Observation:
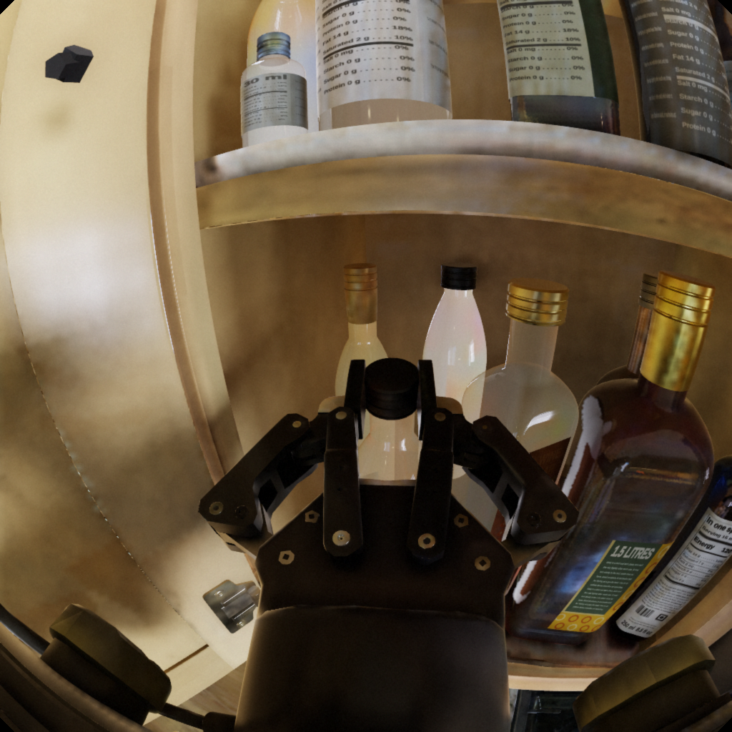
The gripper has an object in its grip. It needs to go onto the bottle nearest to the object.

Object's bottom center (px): [391, 401]
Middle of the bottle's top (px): [392, 408]
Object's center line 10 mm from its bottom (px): [391, 386]
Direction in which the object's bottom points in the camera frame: [0.05, 0.81, 0.59]
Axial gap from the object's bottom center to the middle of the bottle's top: 5.0 mm
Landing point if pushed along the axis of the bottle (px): [391, 408]

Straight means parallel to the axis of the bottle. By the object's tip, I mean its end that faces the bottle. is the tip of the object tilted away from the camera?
yes

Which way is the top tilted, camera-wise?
Toward the camera.

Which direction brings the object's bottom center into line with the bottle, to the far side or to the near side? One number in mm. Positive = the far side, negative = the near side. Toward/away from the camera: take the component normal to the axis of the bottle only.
0.4
